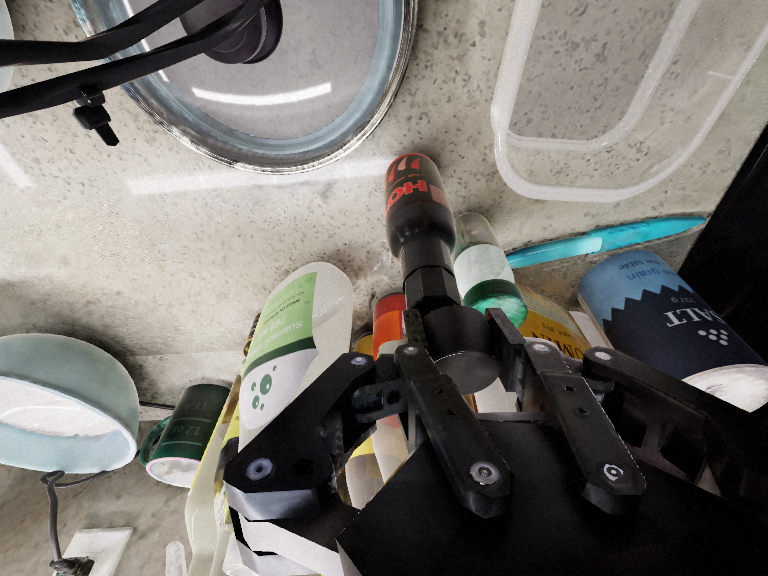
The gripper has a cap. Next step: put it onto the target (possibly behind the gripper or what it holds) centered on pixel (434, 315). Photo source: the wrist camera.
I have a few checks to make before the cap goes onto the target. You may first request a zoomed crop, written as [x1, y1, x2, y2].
[370, 240, 530, 400]
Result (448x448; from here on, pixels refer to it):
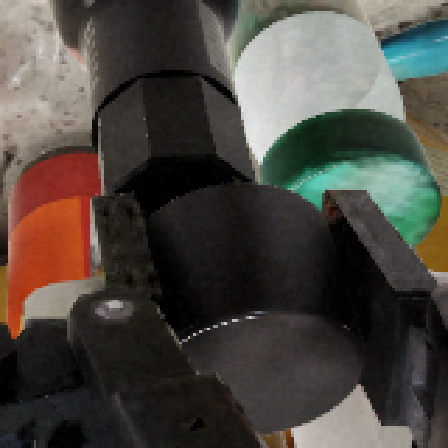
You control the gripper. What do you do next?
Shift the cap 7 mm left and 1 mm farther from the camera. Then push it straight on.
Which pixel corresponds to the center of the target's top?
[179, 210]
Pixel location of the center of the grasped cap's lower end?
[226, 253]
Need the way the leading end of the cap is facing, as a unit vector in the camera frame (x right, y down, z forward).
[-0.02, -0.66, 0.76]
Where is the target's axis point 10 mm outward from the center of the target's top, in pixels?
[186, 251]
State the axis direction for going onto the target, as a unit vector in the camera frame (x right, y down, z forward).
[-0.01, -0.66, 0.75]
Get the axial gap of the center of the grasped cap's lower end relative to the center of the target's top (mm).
13
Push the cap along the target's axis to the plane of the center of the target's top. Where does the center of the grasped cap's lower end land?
[215, 198]
